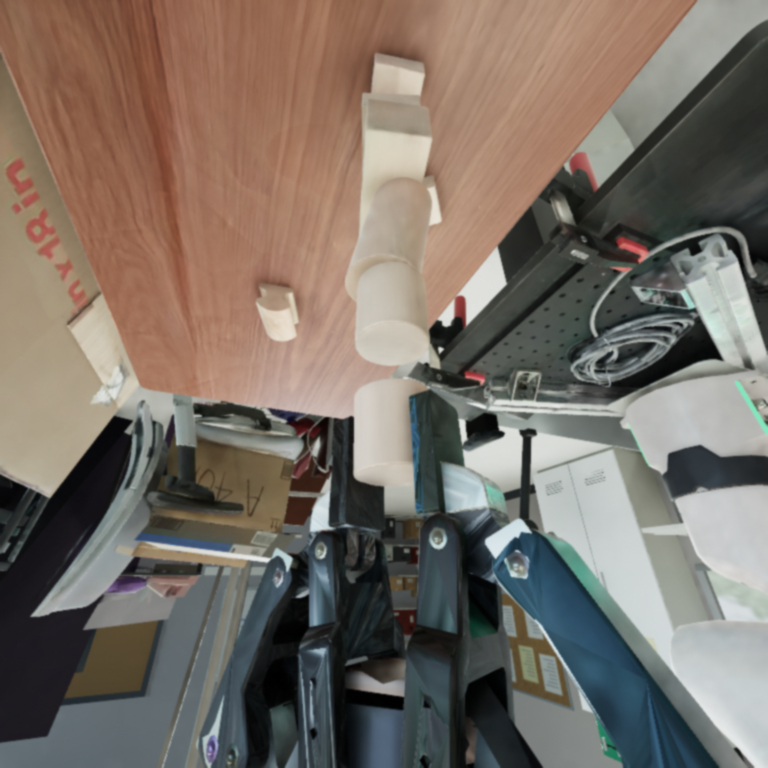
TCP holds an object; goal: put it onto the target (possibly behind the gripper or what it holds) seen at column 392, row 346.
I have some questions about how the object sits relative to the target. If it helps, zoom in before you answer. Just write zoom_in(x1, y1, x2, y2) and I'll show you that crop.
zoom_in(290, 290, 510, 510)
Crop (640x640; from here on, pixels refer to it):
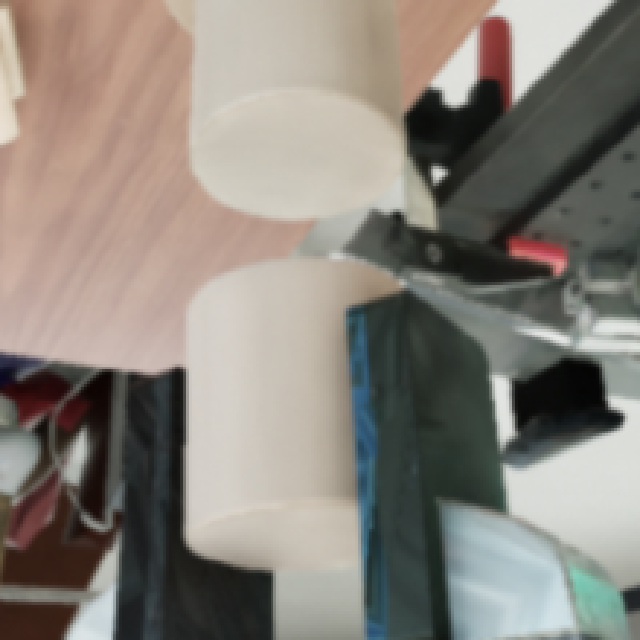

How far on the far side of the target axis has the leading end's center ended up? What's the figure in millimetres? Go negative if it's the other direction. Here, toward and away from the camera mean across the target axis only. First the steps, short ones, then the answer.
Leading end at [299, 311], target at [298, 163]
Gap along the axis ≈ 18.0 mm
Pushed straight on, it lands at [297, 193]
Its miss has a component of 30.0 px further from the camera
Scale that way ≈ 4.27 px/mm
Offset = 30.0 / 4.27 = 7.0 mm
Answer: 7.0
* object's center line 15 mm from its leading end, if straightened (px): [301, 421]
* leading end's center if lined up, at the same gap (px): [301, 284]
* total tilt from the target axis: 1°
